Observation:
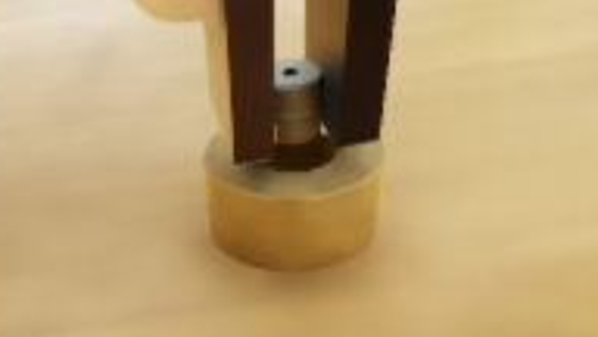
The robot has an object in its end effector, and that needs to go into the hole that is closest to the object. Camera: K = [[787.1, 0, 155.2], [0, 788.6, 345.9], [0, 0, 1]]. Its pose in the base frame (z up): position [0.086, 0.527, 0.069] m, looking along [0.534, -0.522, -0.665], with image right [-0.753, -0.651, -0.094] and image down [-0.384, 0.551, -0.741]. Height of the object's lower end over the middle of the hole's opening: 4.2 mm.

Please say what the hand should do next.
Swing the object's rear end 6° away from the camera, pivoting on its leading end. Then guide it straight in.
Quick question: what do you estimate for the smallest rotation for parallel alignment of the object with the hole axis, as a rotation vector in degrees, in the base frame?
[5, 2, 0]
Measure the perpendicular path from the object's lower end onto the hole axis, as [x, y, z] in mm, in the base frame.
[-0.3, -0.4, 0.0]
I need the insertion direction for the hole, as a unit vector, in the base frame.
[0.00, 0.00, -1.00]
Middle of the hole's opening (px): (293, 149)
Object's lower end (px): (290, 128)
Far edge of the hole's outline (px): (293, 129)
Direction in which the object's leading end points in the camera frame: [0.13, 0.67, 0.73]
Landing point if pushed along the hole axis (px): (290, 150)
